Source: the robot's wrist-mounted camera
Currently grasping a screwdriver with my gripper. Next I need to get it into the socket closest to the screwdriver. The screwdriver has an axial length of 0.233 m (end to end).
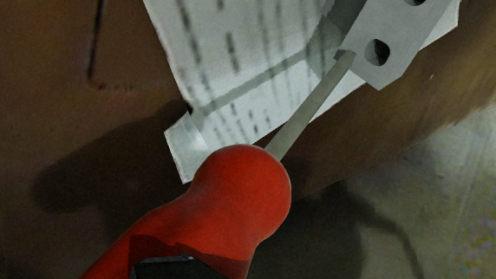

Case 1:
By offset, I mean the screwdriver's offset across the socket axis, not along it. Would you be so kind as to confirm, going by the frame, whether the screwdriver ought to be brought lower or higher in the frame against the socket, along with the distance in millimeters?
Lower, 4.4 mm

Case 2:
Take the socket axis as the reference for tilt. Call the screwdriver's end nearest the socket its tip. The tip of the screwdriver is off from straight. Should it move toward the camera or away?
toward

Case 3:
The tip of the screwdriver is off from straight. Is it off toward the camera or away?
away

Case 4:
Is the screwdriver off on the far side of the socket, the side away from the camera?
Yes

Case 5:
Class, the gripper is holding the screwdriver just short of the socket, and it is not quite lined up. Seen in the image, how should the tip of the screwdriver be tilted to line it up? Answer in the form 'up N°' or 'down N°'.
down 9.4°
